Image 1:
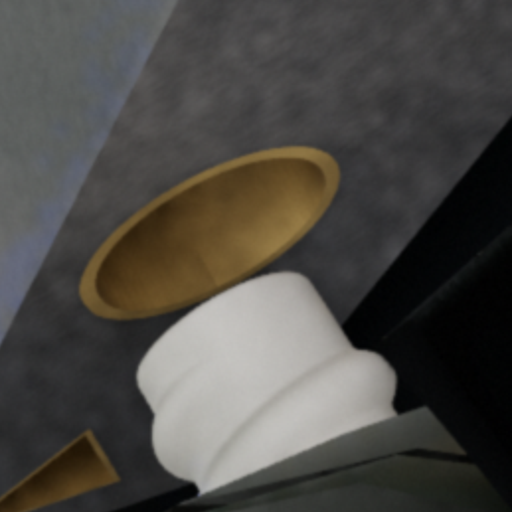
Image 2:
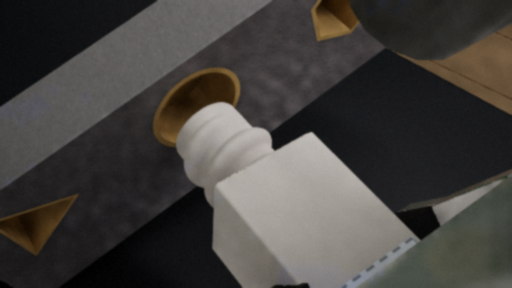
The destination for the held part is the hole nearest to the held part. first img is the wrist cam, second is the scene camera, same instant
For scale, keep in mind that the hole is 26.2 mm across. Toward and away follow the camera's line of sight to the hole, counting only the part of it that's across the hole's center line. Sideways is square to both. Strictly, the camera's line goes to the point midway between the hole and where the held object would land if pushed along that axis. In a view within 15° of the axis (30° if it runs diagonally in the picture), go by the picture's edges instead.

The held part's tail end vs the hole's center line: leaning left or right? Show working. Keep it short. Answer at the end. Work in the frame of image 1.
Leading end at (223, 331)
10 mm back along its center line: (274, 412)
If it were straight, that would be at (269, 415)
The difference has a component of 5.2 px right
At about 10.28 px/mm, that's 5.2 / 10.28 = 0.5 mm
Its tail end leans asin(0.5 / 10) = 3° that way, so its leading end points left
So: right
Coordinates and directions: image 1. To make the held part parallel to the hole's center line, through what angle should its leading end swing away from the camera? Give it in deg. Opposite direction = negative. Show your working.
If it were straight, the held part would be seen about 70° from end-on
It's seen about 70° from end-on
Its tail end leans 70 - 70 = 0°
So: 0
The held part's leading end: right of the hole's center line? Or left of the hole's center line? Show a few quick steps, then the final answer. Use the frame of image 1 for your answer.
Leading end at (223, 331), hole at (213, 237)
Gap along the axis ≈ 9.4 mm
Pushed straight in, it lands at (182, 255)
Its miss has a component of 36.2 px left
Scale that way ≈ 9.82 px/mm
Offset = 36.2 / 9.82 = 3.7 mm
So: left
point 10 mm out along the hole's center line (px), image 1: (258, 317)
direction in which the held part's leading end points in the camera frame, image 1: [-0.53, -0.78, 0.34]
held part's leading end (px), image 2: (205, 129)
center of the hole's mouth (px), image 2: (198, 108)
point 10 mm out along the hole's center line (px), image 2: (216, 130)
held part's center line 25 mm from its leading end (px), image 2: (259, 190)
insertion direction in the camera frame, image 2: [-0.57, -0.65, 0.51]
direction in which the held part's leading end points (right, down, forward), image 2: [-0.60, -0.65, 0.47]
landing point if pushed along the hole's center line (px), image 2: (188, 108)
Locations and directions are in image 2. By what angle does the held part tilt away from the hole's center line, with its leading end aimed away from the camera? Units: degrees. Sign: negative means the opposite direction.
-2
